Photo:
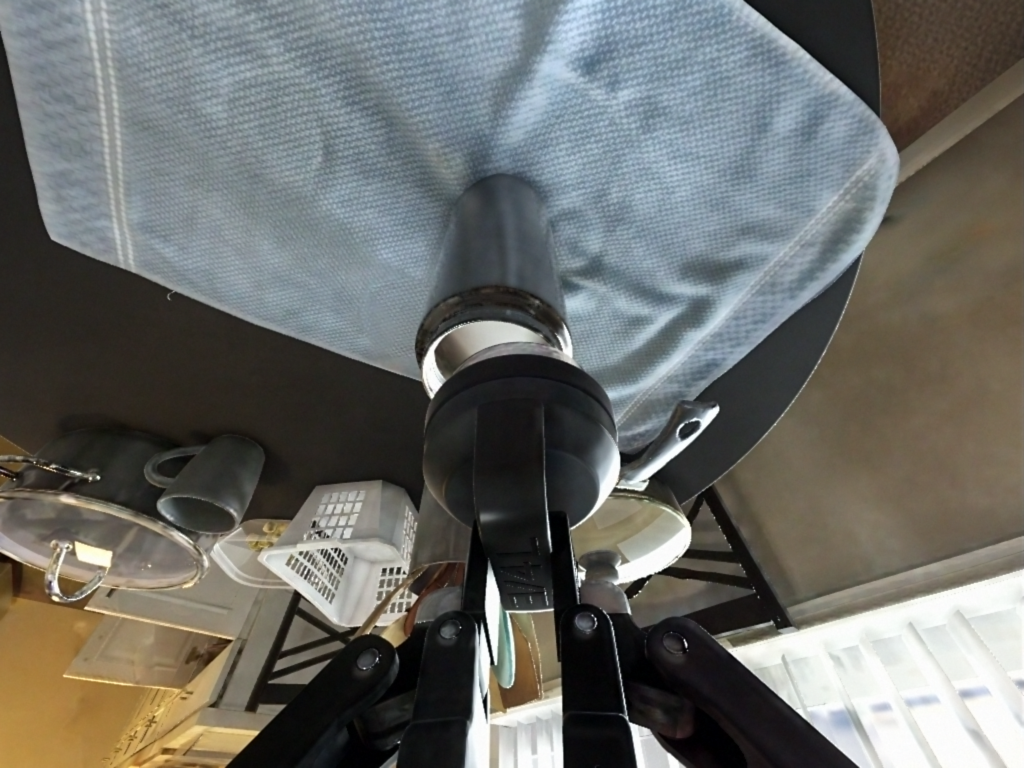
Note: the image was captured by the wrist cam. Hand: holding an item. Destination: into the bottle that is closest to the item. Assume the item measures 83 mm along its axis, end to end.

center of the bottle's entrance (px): (493, 379)
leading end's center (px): (519, 404)
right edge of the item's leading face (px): (592, 405)
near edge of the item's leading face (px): (521, 341)
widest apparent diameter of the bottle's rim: 137 px
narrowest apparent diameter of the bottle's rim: 103 px
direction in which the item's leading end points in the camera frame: [0.00, -0.60, 0.80]
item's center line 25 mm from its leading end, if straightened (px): (520, 446)
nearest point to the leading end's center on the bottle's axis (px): (491, 413)
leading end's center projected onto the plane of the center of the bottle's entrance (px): (518, 370)
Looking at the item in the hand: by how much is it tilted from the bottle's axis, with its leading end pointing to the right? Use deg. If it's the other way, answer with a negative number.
1
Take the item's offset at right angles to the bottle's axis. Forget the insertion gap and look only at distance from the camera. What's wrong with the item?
Too close to the camera.
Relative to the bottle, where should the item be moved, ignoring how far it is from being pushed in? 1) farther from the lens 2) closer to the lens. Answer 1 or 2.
1
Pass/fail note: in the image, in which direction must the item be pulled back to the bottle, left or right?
Left
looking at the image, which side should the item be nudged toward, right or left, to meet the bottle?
left
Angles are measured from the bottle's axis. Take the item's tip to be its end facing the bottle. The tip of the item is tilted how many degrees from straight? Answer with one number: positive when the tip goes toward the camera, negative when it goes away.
-5°
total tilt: 5 deg
